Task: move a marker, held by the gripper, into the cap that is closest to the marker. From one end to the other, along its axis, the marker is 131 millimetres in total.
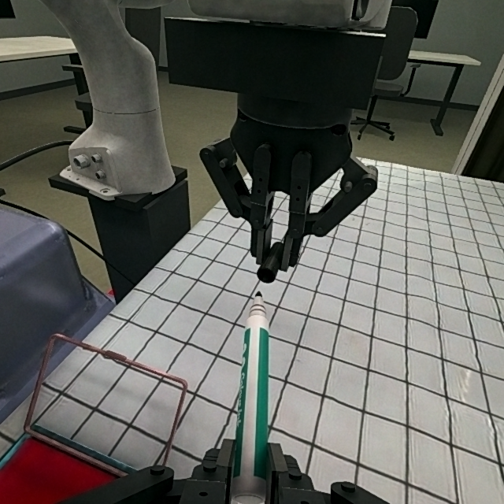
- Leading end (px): (258, 291)
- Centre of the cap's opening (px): (265, 275)
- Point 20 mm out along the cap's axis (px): (258, 291)
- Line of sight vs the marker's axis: 44 deg
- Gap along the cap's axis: 2.23 cm
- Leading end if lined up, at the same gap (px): (257, 293)
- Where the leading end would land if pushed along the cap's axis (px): (267, 274)

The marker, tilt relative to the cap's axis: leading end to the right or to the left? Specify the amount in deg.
Left, 16 deg

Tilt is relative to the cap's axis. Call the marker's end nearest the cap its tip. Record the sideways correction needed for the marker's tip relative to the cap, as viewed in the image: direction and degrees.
Right, 16°

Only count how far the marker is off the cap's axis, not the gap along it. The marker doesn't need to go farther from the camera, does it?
Yes, it does.

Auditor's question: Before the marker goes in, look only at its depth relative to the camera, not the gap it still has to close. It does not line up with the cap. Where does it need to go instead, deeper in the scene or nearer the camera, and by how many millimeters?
Deeper in the scene, 2.3 mm
